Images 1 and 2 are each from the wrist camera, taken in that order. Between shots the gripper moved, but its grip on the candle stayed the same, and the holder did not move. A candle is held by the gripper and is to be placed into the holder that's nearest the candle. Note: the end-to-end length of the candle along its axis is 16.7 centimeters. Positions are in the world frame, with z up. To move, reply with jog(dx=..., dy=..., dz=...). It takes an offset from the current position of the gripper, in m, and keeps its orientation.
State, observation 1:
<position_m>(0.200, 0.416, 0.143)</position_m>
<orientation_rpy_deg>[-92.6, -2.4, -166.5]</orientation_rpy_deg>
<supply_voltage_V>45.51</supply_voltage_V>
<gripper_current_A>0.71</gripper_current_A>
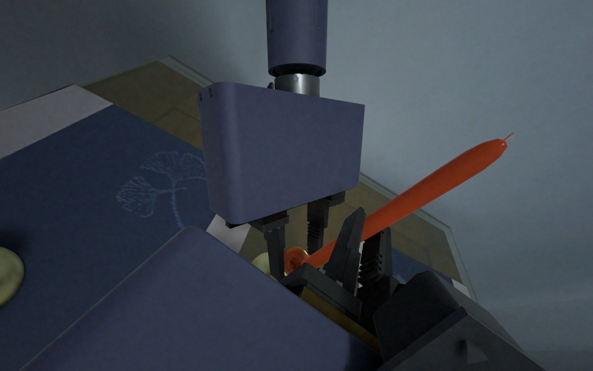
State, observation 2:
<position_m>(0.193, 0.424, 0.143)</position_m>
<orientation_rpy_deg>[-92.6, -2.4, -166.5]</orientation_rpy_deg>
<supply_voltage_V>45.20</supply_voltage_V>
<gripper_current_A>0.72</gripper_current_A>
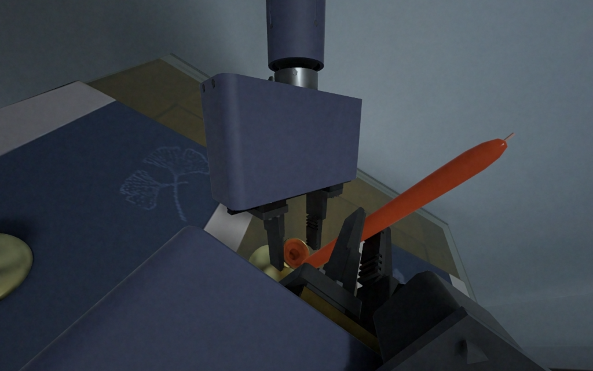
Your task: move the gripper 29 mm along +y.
jog(dx=0.000, dy=0.029, dz=0.000)
